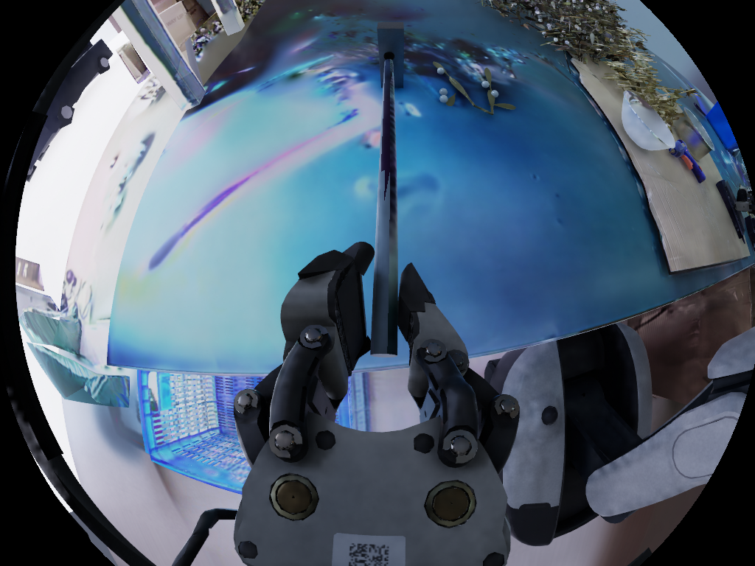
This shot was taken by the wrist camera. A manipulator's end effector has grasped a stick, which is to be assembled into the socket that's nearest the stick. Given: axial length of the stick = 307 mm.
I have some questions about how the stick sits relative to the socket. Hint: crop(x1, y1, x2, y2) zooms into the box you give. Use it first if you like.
crop(340, 20, 440, 120)
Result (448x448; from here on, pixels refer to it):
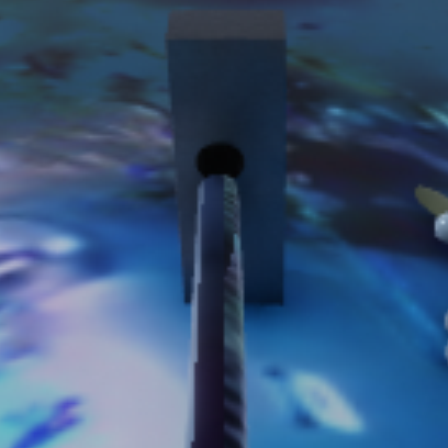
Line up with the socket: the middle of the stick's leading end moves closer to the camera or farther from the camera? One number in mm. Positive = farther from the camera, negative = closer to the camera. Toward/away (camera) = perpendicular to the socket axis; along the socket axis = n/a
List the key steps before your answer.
Leading end at (218, 191), socket at (220, 162)
Gap along the axis ≈ 3.6 mm
Pushed straight in, it lands at (218, 185)
Its miss has a component of 23.1 px farther from the camera
Scale that way ≈ 3.05 px/mm
Offset = 23.1 / 3.05 = 7.6 mm
So: -7.6
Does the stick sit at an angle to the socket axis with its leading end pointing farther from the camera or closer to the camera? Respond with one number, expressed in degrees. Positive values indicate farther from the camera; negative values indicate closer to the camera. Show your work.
If it were straight, the stick would be seen about 29° from end-on
It's seen about 19° from end-on
Its tail end leans 29 - 19 = 10° closer to the camera, so its leading end points farther from the camera
So: 10
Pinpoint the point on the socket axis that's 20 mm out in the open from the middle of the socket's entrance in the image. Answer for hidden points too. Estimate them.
(218, 196)
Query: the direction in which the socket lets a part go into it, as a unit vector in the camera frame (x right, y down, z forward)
[0.05, -0.97, 0.23]
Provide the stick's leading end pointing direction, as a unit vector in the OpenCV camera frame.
[0.03, -0.92, 0.40]
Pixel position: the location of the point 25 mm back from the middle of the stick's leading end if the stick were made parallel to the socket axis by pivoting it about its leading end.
(215, 236)
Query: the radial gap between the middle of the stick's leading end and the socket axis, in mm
7.6
